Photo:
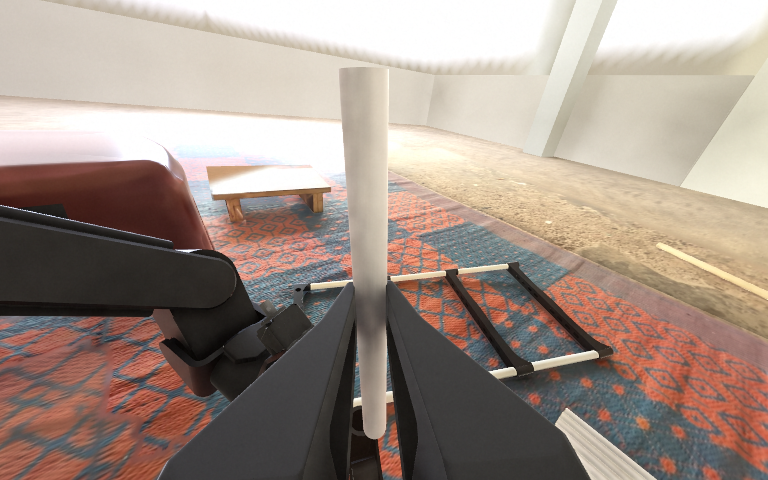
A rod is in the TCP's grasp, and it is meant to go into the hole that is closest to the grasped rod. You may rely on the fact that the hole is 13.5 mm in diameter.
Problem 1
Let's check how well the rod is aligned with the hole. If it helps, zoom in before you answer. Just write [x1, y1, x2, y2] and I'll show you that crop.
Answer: [300, 350, 430, 480]
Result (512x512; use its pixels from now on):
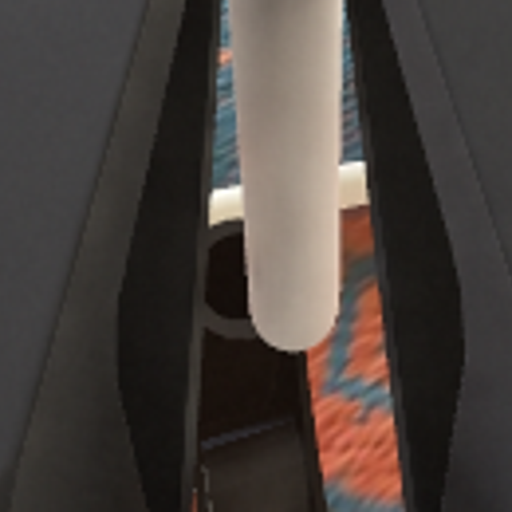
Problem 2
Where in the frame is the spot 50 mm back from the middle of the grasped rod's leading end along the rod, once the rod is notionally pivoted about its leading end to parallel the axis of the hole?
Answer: (331, 93)
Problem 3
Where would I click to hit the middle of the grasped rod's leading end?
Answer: (294, 300)
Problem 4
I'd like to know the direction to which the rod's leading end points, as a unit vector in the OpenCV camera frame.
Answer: [0.00, 0.88, 0.48]
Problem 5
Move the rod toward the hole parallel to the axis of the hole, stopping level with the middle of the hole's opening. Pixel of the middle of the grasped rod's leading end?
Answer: (281, 373)
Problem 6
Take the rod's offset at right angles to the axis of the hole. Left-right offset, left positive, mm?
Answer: -10 mm
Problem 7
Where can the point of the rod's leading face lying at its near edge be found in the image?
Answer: (288, 351)
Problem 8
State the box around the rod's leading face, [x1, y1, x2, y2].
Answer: [250, 253, 338, 351]
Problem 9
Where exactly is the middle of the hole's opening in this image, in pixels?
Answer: (238, 275)
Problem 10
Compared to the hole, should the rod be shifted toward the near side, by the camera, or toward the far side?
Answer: Toward the far side, 13 mm.
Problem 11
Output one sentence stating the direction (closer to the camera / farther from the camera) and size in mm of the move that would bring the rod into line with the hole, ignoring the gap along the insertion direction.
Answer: Move it 13 mm farther from the camera.
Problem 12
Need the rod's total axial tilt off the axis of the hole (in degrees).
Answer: 6 degrees
